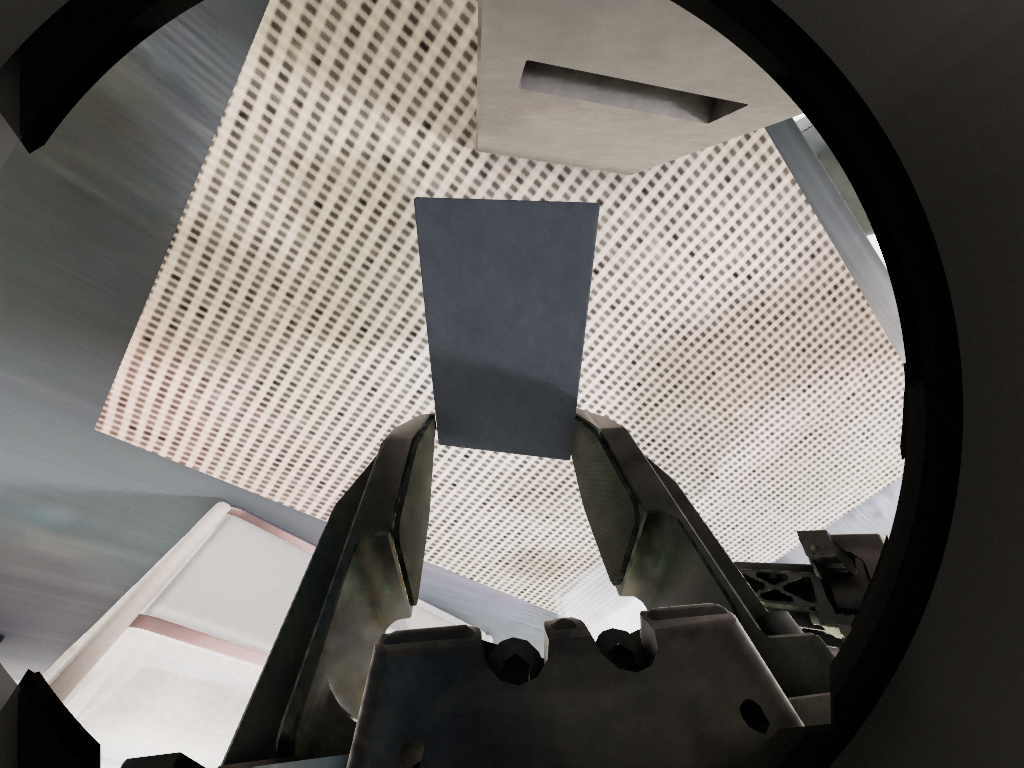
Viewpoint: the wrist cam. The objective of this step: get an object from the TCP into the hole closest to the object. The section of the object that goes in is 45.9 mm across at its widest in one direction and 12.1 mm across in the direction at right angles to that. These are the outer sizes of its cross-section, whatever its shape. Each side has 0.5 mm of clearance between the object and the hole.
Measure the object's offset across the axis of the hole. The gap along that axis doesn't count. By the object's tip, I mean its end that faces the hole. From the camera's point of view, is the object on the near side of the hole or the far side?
The far side.

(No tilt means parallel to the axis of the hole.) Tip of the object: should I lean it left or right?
Right.

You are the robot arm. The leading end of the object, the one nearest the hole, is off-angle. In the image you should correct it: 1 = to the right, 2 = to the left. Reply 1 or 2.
1

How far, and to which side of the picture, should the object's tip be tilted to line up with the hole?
4° to the right

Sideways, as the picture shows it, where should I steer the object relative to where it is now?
Further right
